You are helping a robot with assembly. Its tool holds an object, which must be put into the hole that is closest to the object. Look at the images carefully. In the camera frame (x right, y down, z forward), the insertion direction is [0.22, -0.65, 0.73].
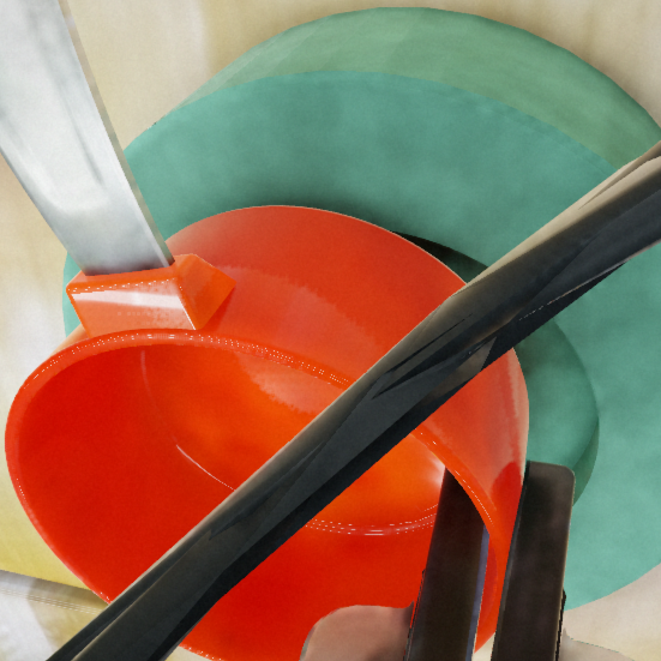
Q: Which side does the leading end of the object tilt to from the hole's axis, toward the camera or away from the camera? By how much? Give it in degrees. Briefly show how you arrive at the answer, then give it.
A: If it were straight, the object would be seen about 43° from end-on
It's seen about 44° from end-on
Its rear end leans 44 - 43 = 1° away from the camera, so its leading end points toward the camera
=> toward, 1°

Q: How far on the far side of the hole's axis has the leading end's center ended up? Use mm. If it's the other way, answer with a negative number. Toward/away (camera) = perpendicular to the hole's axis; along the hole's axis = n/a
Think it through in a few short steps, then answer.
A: Leading end at [322, 393], hole at [377, 425]
Gap along the axis ≈ 2.0 mm
Pushed straight in, it lands at [326, 386]
Its miss has a component of 16.2 px toward the camera
Scale that way ≈ 4.12 px/mm
Offset = 16.2 / 4.12 = 3.9 mm
=> -3.9

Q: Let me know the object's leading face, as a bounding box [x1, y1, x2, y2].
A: [129, 201, 528, 530]

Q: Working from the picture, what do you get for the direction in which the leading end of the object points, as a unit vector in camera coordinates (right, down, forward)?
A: [0.22, -0.66, 0.72]

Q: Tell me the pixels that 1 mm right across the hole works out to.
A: 5.6
